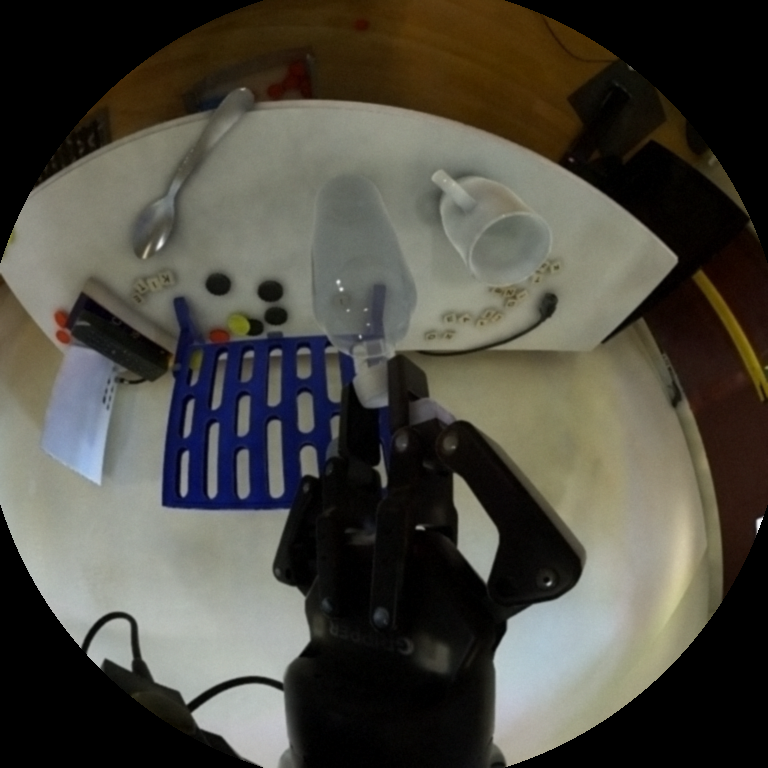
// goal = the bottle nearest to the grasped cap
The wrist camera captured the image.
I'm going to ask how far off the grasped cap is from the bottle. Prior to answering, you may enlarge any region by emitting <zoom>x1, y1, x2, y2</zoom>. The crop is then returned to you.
<zoom>340, 310, 440, 410</zoom>
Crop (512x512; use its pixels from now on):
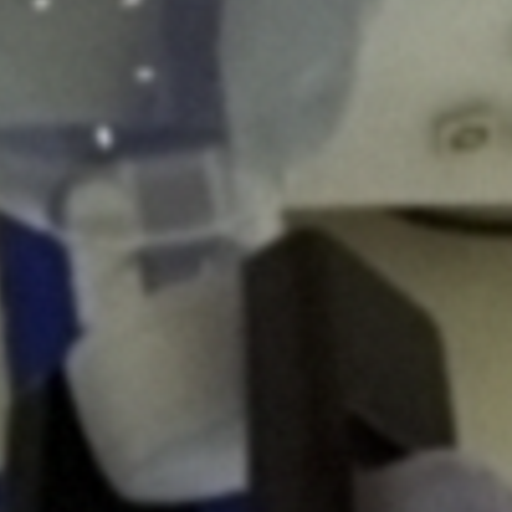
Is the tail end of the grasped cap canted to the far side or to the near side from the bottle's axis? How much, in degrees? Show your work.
If it were straight, the grasped cap would be seen about 61° from end-on
It's seen about 69° from end-on
Its tail end leans 69 - 61 = 8° to the far side, so its leading end points to the near side
Final answer: Far side, 8 deg
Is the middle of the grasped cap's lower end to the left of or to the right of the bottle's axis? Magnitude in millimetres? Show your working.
Leading end at [205, 332], bottle at [181, 291]
Gap along the axis ≈ 5.2 mm
Pushed straight on, it lands at [197, 287]
Its miss has a component of 16.1 px right
Scale that way ≈ 10.1 px/mm
Offset = 16.1 / 10.1 = 1.6 mm
Final answer: Right, 1.6 mm
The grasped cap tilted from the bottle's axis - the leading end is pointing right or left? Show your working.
Leading end at [205, 332]
10 mm back along its center line: [234, 427]
If it were straight, that would be at [222, 424]
The difference has a component of 11.0 px right
At about 10.6 px/mm, that's 11.0 / 10.6 = 1.0 mm
Its tail end leans asin(1.0 / 10) = 6° that way, so its leading end points left
Final answer: Left
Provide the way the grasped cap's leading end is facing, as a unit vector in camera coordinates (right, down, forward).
[-0.27, -0.91, 0.32]
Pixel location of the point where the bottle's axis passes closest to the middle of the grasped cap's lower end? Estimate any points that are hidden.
[190, 337]
